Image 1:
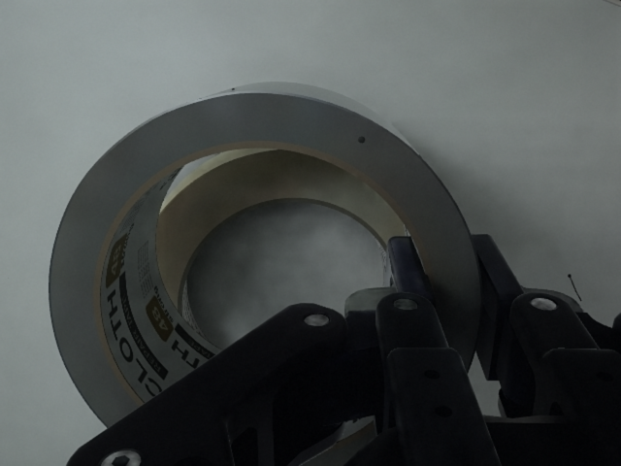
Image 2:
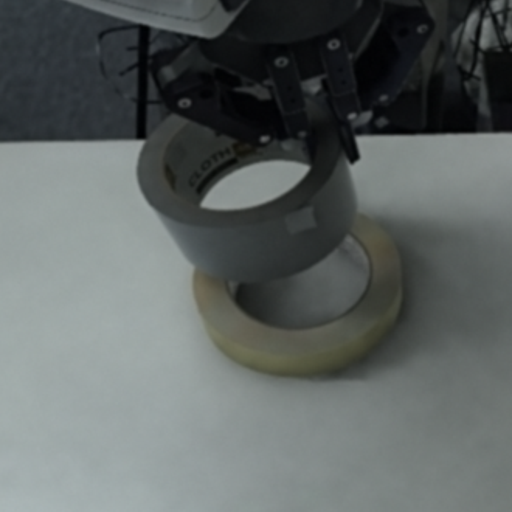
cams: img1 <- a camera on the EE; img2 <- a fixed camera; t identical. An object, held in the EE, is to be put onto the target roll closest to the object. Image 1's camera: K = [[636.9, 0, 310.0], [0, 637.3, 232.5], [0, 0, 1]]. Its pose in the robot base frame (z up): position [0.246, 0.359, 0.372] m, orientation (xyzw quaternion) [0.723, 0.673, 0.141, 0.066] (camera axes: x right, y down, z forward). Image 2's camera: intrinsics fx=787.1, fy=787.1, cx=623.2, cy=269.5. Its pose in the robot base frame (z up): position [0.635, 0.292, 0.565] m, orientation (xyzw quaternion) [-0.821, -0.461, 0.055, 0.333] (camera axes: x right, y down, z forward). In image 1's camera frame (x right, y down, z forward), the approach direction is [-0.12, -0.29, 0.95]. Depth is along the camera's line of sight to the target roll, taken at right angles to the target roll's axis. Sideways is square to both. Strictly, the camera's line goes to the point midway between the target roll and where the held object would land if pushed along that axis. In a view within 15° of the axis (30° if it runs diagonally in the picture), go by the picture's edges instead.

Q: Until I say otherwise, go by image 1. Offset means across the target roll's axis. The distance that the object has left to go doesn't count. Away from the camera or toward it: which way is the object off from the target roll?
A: toward
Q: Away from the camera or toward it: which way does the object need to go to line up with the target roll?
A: away
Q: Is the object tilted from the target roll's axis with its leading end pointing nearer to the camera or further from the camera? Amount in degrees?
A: further, 3°
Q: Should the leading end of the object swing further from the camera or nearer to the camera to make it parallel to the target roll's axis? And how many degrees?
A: nearer, 3°
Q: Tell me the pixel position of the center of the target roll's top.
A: (292,307)
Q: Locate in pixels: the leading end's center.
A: (280,251)
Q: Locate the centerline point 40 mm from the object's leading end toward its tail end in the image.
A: (267,298)
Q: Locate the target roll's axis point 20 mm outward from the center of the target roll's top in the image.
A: (297,331)
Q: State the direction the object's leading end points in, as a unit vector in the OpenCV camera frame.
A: [0.03, -0.27, 0.96]
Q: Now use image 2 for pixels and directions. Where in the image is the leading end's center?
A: (267,210)
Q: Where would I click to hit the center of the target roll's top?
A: (300,272)
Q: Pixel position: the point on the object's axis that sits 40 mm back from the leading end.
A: (246,164)
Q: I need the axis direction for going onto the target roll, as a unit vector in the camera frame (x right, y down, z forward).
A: [-0.22, 0.60, 0.77]
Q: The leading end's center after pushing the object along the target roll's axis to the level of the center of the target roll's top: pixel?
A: (273,238)
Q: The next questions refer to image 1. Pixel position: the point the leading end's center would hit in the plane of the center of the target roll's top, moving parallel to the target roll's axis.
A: (274,227)
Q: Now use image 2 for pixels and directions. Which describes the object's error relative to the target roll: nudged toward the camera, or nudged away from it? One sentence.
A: It's nudged away from the camera.
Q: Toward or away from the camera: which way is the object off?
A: Away from the camera
